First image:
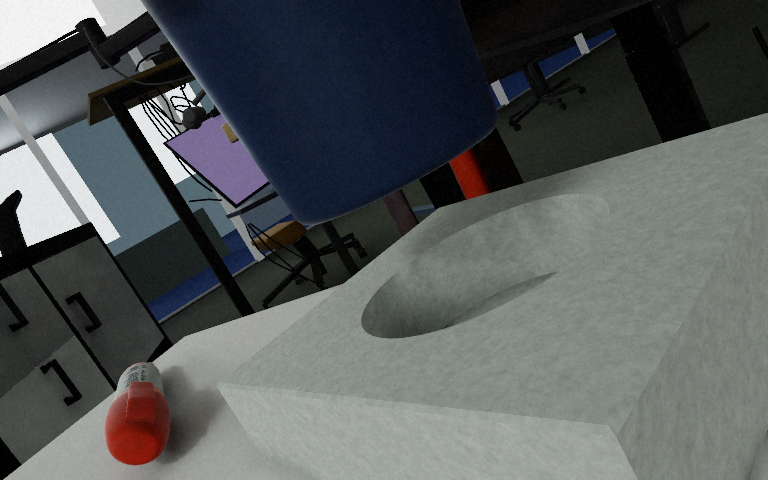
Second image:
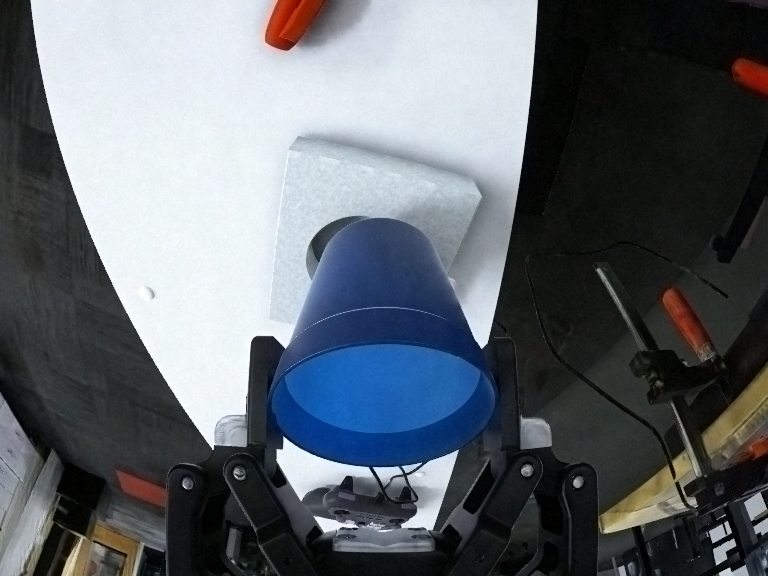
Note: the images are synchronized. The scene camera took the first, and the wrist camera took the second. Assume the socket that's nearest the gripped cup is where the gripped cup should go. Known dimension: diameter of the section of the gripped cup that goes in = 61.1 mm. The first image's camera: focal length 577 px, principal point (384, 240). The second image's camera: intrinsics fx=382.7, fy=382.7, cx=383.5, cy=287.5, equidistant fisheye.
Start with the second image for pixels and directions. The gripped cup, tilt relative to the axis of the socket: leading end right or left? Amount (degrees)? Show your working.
Leading end at (379, 267)
50 mm back along its center line: (381, 343)
If it were straight, that would be at (379, 342)
The difference has a component of 2.3 px right
At about 2.6 px/mm, that's 2.3 / 2.6 = 0.9 mm
Its tail end leans asin(0.9 / 50) = 1° that way, so its leading end points left
Answer: Left, 1°

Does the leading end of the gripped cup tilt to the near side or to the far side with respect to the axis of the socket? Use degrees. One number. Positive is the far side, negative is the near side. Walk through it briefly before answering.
If it were straight, the gripped cup would be seen about 35° from end-on
It's seen about 36° from end-on
Its tail end leans 36 - 35 = 1° to the far side, so its leading end points to the near side
Answer: -1

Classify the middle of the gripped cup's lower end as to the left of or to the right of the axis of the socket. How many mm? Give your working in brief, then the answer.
Leading end at (379, 267), socket at (360, 265)
Gap along the axis ≈ 24.1 mm
Pushed straight in, it lands at (380, 241)
Its miss has a component of 18.4 px right
Scale that way ≈ 1.83 px/mm
Offset = 18.4 / 1.83 = 10.1 mm
Answer: Right, 10.1 mm

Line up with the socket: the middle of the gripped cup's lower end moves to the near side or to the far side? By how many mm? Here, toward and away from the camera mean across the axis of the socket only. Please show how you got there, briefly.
The second image: leading end at (379, 267), socket at (360, 265)
The first image: leading end at (399, 174), socket at (476, 259)
Let g be the gap along the axis, d the offset away from the second image's camera, and s the offset to the right in the second image
s ≈ 10.1 mm
In the second image it looks 0.4 mm out along the axis: 0.57 g + 0.82 d - 0.03 s = 0.4
In the first image it looks 28.2 mm out along the axis: 0.95 g - 0.17 d + 0.25 s = 28.2
Solving: g = 24.2 mm, d = -15.9 mm
Answer: Far side, 15.9 mm
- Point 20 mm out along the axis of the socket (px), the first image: (437, 184)
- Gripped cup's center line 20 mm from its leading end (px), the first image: (362, 103)
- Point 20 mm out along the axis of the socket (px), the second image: (358, 287)
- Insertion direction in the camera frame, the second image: [0.00, -0.62, 0.79]
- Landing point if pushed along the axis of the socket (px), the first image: (442, 254)
